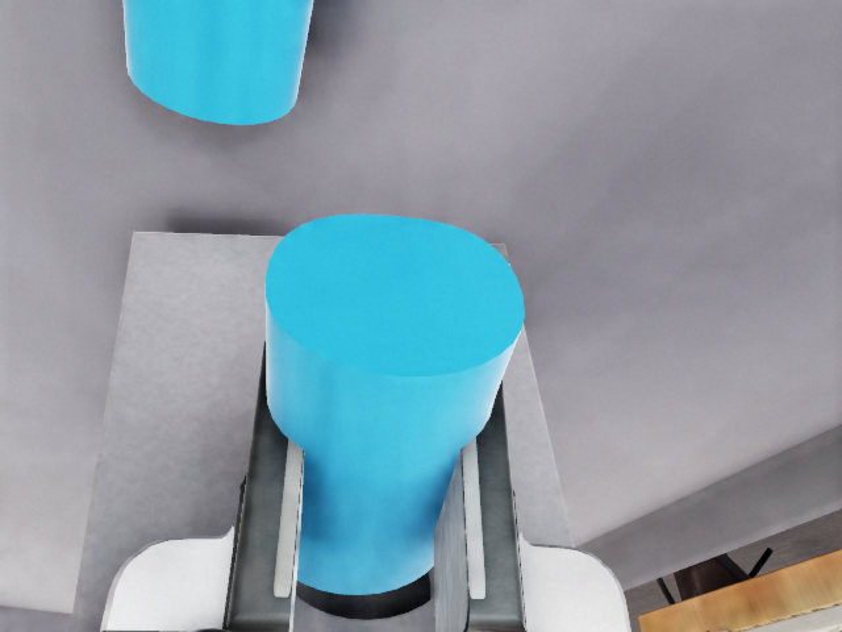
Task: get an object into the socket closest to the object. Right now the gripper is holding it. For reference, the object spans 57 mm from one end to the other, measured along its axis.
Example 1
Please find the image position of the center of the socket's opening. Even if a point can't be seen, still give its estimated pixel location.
(368, 545)
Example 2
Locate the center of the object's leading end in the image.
(357, 522)
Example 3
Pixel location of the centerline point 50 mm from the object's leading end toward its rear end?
(401, 332)
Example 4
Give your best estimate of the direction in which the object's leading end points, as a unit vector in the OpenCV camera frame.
[-0.17, 0.65, 0.74]
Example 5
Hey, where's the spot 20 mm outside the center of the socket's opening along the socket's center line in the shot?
(383, 501)
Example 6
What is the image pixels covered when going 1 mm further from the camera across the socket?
5.7
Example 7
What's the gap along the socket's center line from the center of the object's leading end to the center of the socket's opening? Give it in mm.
8.1 mm
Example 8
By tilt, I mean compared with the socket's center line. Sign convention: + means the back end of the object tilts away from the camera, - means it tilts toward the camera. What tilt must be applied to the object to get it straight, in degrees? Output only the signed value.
-4
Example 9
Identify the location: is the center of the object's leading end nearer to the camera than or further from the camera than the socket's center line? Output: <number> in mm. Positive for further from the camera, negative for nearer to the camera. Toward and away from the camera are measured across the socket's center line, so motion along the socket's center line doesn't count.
0.3
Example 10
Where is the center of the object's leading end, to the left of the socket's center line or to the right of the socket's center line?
left
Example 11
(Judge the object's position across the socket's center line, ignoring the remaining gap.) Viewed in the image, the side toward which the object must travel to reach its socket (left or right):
Right
